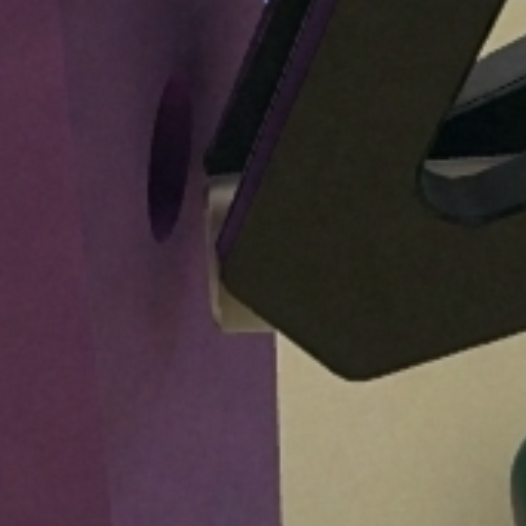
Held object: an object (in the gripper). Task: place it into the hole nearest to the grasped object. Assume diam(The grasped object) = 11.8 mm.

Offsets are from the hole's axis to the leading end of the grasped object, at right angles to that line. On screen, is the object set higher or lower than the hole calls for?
lower
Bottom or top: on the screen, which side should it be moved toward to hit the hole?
top
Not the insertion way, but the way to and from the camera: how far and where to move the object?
3.2 mm closer to the camera
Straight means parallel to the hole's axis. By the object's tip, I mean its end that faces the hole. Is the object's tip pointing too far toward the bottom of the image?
Yes
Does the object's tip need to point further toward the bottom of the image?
No
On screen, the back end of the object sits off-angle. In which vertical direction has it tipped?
Up
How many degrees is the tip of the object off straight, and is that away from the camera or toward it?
9°, toward the camera
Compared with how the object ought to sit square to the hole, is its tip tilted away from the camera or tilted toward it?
Toward it
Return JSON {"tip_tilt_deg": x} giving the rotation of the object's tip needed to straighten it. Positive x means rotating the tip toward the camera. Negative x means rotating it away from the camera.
{"tip_tilt_deg": -9}
